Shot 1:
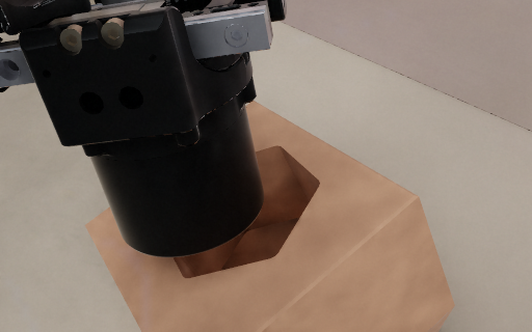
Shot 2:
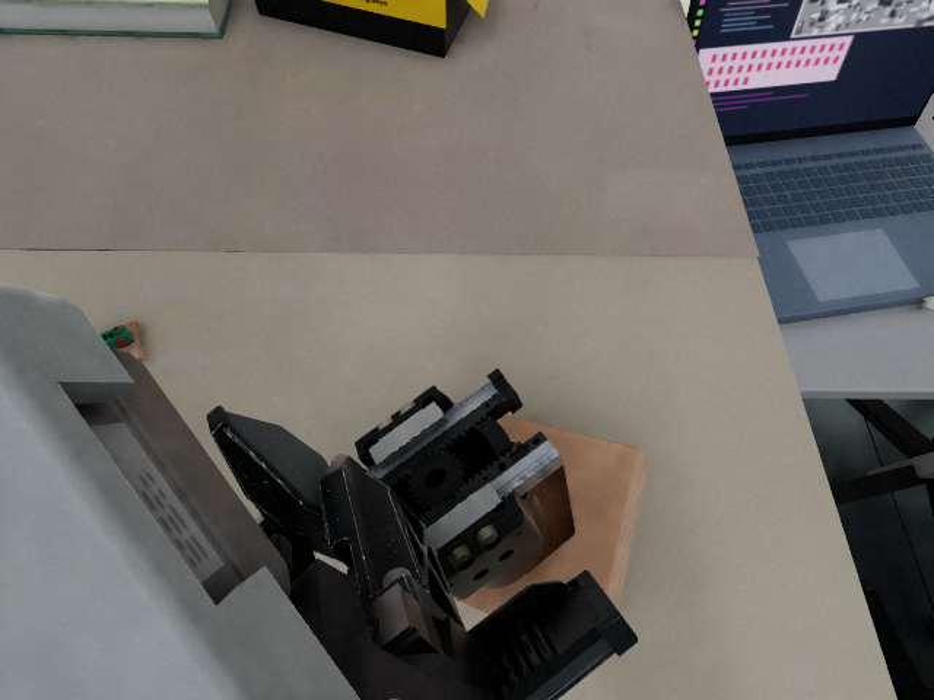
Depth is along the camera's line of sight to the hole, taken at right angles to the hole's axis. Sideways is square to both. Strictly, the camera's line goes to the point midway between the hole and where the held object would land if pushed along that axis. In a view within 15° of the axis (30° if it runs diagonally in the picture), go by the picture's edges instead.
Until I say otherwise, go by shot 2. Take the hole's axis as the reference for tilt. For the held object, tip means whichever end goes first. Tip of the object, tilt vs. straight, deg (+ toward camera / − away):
-4°
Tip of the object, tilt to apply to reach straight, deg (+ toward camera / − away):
4°
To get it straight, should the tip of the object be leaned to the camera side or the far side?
Lean it 4° to the camera side.
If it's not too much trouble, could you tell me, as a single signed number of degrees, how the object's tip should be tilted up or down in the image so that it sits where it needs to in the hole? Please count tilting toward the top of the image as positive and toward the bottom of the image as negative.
+15°
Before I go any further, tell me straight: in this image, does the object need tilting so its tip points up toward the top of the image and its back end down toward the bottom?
Yes
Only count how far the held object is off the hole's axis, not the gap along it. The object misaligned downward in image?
Yes
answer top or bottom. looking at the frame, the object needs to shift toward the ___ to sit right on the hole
top
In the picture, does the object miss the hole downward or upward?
It misses downward in the picture.
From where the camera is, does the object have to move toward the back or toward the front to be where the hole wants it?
front
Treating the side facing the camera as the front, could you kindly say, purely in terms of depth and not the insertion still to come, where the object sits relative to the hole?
Behind it
